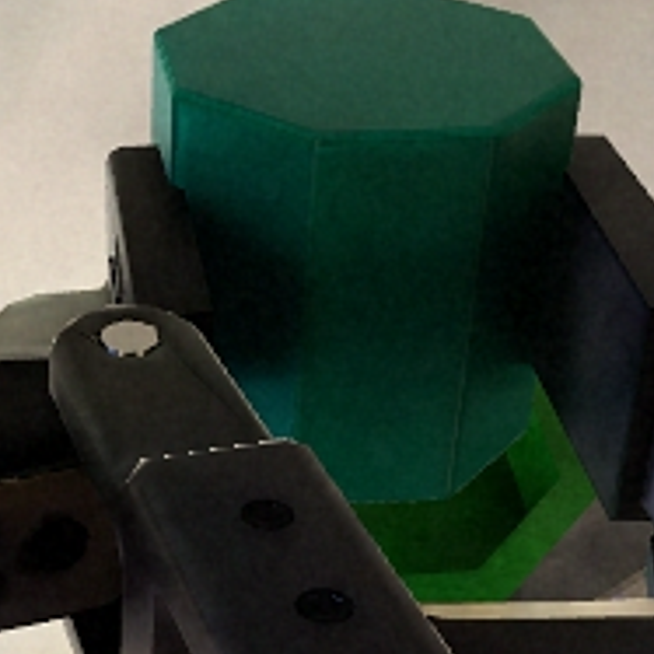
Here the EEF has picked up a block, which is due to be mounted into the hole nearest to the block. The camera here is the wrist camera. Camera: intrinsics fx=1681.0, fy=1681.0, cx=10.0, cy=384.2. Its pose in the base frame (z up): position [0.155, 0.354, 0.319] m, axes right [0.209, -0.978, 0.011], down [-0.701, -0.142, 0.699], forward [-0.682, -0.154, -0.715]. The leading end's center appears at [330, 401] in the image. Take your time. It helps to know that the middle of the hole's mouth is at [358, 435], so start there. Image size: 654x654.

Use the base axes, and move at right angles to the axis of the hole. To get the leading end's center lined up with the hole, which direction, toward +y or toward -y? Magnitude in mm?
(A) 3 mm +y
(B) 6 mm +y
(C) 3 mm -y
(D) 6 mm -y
C

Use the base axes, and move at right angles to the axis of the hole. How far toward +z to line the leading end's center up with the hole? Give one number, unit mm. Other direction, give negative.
1

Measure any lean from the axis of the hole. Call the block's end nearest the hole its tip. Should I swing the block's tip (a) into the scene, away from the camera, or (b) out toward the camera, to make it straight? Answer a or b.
a

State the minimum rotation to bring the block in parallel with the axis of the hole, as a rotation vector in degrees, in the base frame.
[3, -11, 2]

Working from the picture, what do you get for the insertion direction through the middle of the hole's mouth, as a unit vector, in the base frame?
[-0.96, -0.27, 0.00]

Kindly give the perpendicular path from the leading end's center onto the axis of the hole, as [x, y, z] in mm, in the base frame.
[0.9, -3.2, 0.6]
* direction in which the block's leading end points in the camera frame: [0.03, 0.84, 0.55]
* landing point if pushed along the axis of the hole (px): [327, 432]
